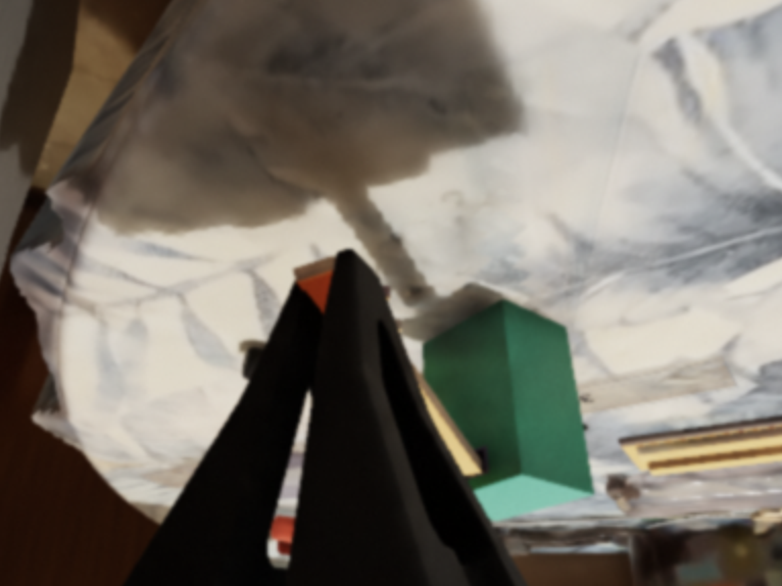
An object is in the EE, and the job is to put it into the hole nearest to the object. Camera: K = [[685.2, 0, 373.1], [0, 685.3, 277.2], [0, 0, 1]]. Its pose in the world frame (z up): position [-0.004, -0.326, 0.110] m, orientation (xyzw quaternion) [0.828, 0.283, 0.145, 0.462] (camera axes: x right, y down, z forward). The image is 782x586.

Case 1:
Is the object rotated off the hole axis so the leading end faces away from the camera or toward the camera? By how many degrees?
away, 23°

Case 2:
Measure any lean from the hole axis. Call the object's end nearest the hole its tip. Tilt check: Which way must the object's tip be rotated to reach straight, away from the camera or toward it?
The tip must be rotated 23° toward the camera.

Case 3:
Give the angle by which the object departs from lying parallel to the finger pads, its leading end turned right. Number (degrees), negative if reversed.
1

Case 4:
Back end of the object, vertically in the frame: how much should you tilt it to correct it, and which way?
18°, down

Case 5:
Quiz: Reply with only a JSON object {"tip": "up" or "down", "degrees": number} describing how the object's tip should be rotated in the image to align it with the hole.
{"tip": "up", "degrees": 18}

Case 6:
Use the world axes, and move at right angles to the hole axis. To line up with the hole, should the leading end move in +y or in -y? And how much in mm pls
-y, 1.2 mm

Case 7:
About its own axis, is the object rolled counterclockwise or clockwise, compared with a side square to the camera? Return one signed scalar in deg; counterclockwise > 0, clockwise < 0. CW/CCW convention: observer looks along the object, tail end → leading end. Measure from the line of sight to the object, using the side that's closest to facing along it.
-33

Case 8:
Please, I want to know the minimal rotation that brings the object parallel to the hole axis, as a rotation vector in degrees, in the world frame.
[0, 9, 28]

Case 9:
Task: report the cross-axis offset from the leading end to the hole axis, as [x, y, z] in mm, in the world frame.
[0.0, -1.2, -2.0]

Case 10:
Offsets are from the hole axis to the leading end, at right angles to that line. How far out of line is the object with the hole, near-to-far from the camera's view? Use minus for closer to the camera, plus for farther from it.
-1.9 mm

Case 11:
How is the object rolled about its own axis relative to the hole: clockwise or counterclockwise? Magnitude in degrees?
counterclockwise, 3°
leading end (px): (463, 469)
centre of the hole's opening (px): (467, 465)
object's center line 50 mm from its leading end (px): (396, 383)
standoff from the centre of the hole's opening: 3.1 mm
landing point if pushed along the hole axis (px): (470, 471)
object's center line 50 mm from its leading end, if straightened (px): (319, 431)
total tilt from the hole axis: 29°
